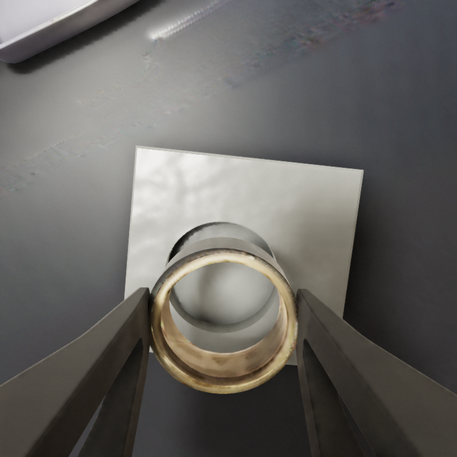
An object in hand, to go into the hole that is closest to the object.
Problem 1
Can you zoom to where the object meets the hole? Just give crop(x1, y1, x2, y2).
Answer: crop(30, 150, 300, 420)
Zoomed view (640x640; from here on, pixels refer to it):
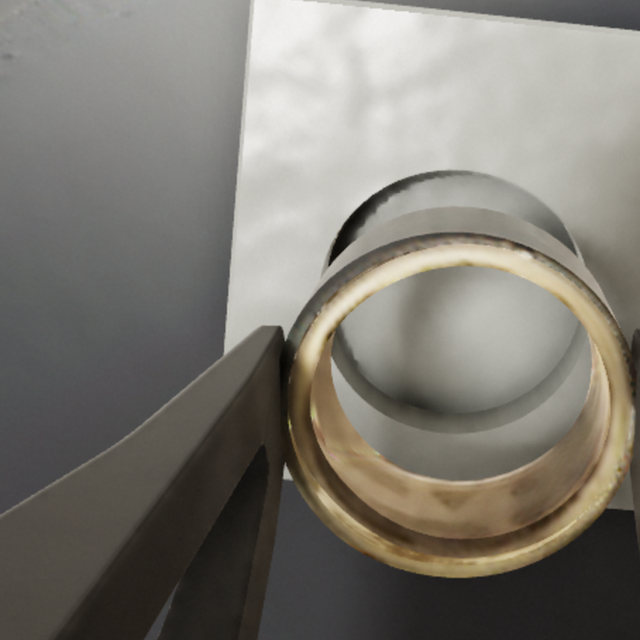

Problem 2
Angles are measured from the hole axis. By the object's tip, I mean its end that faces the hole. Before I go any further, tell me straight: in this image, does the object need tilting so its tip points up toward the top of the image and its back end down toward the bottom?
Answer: No

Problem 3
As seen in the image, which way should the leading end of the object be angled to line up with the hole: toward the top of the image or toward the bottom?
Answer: bottom

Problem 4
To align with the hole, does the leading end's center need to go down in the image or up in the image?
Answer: up

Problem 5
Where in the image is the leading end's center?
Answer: (459, 362)

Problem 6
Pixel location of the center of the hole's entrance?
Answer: (455, 303)

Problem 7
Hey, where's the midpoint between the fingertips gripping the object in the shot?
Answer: (458, 364)

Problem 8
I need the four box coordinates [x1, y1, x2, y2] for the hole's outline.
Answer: [318, 170, 590, 433]

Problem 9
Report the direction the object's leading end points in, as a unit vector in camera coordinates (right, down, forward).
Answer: [-0.01, -0.16, 0.99]

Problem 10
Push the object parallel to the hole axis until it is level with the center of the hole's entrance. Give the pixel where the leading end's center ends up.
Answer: (457, 307)
